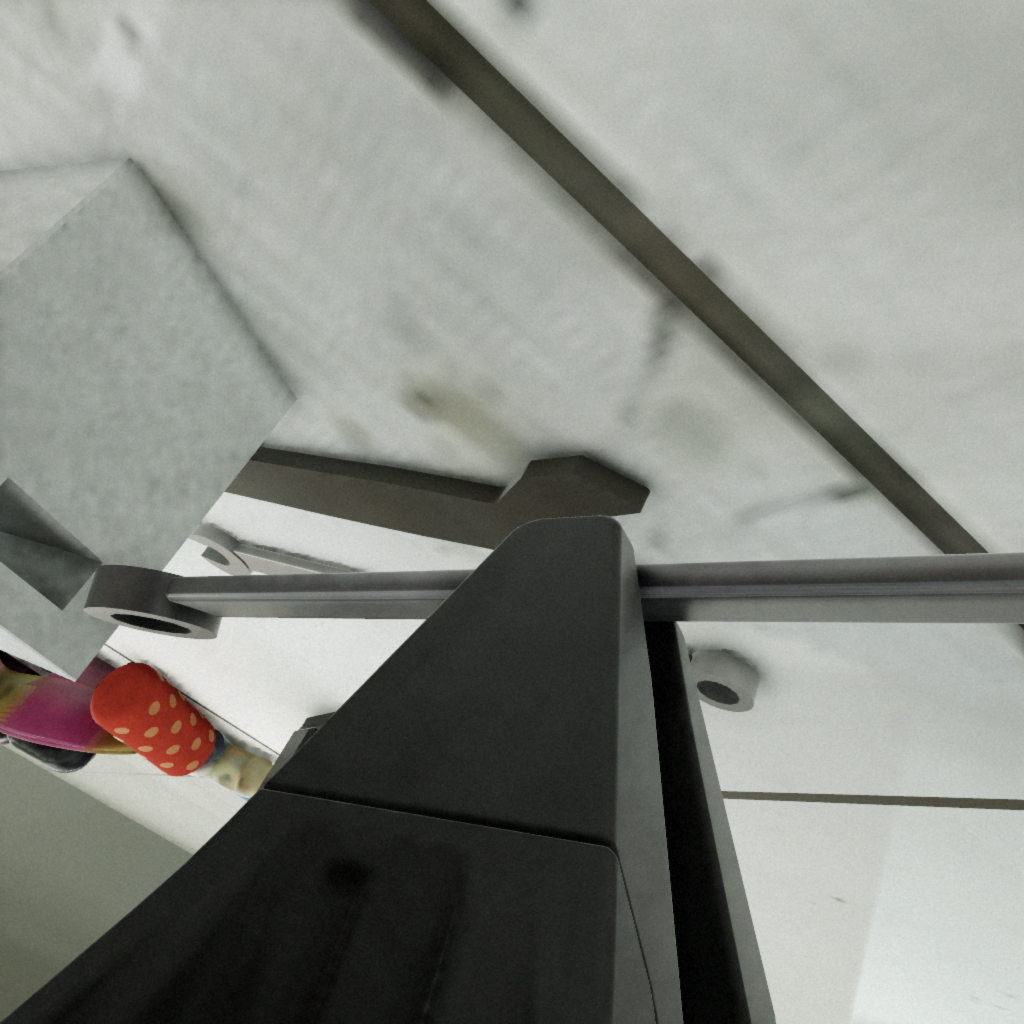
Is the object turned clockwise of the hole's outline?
No.

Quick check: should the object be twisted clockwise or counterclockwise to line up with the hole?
clockwise

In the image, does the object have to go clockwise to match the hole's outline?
Yes.

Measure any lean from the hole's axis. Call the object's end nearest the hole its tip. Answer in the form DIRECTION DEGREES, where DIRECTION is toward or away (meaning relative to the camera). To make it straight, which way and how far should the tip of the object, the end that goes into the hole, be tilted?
toward 5

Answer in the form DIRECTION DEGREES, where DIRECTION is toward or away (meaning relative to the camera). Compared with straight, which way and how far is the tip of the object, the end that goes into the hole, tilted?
away 5

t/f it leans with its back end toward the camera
true

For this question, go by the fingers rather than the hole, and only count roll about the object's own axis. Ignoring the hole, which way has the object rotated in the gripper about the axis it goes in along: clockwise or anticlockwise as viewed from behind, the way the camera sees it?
anticlockwise

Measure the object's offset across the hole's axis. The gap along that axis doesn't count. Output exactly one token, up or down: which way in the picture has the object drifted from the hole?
down

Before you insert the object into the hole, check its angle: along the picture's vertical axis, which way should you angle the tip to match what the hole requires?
Up

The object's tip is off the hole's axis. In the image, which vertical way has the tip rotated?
Down
